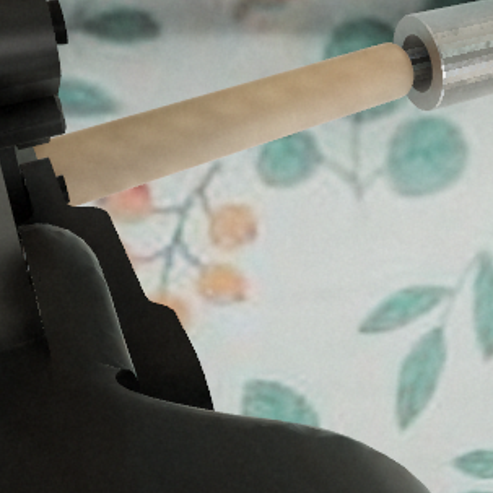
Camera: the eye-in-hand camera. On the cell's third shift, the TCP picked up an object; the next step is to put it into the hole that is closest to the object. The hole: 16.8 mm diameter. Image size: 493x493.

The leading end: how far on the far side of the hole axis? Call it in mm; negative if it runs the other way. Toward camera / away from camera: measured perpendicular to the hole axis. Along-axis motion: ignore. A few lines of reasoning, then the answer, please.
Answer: Leading end at (404, 66), hole at (416, 63)
Gap along the axis ≈ 2.1 mm
Pushed straight in, it lands at (410, 65)
Its miss has a component of 6.4 px farther from the camera
Scale that way ≈ 1.64 px/mm
Offset = 6.4 / 1.64 = 3.9 mm
Final answer: 3.9

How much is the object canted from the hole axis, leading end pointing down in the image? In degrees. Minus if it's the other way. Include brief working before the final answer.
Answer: Leading end at (404, 66)
50 mm back along its center line: (246, 115)
If it were straight, that would be at (236, 106)
The difference has a component of 11.1 px down in the image
At about 3.92 px/mm, that's 11.1 / 3.92 = 2.8 mm
Its back end leans asin(2.8 / 50) = 3° that way, so its leading end points up in the image
Final answer: -3

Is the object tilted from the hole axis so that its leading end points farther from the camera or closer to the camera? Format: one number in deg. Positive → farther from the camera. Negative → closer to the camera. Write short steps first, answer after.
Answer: If it were straight, the object would be seen about 63° from end-on
It's seen about 56° from end-on
Its back end leans 63 - 56 = 7° closer to the camera, so its leading end points farther from the camera
Final answer: 7

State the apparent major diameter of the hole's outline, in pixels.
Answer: 59 px

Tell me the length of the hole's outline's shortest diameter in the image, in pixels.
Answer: 28 px

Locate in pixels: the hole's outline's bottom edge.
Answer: (423, 92)
